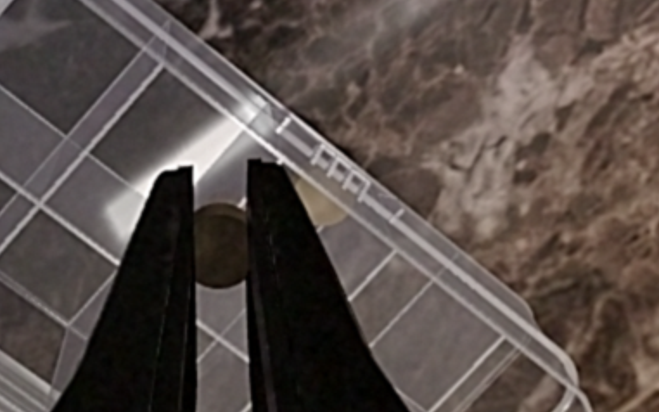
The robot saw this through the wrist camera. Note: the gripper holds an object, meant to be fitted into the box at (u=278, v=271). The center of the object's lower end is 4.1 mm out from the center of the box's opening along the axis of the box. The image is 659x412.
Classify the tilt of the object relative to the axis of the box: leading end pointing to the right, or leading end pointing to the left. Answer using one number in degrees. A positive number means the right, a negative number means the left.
0
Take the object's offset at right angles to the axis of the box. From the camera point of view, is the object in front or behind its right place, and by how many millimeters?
In front, 11.0 mm
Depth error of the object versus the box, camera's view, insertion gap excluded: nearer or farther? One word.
nearer
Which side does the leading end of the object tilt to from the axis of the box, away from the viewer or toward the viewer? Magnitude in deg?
away, 1 deg
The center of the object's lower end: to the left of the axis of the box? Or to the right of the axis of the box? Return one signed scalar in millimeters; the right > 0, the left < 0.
-8.9
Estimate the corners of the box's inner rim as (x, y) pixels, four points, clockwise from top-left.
[283, 161], [393, 249], [273, 376], [162, 294]
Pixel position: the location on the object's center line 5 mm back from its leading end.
[219, 255]
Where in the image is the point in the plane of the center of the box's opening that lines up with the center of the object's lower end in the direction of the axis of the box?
[219, 214]
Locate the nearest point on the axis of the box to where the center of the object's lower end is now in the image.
[281, 291]
